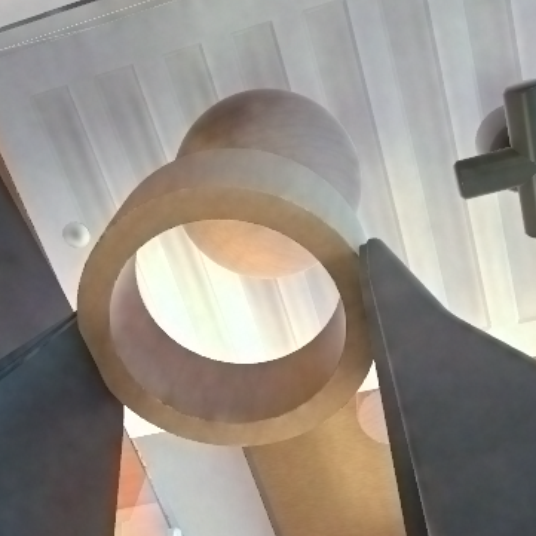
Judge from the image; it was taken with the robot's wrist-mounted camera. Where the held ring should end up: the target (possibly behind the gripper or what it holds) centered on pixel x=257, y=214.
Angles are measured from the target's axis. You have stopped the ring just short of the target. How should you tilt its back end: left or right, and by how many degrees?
Left, 2°
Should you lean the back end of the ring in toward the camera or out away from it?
toward
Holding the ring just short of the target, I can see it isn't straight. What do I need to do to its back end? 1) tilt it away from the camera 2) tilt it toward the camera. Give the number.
2
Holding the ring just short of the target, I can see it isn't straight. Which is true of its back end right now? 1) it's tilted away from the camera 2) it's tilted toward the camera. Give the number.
1
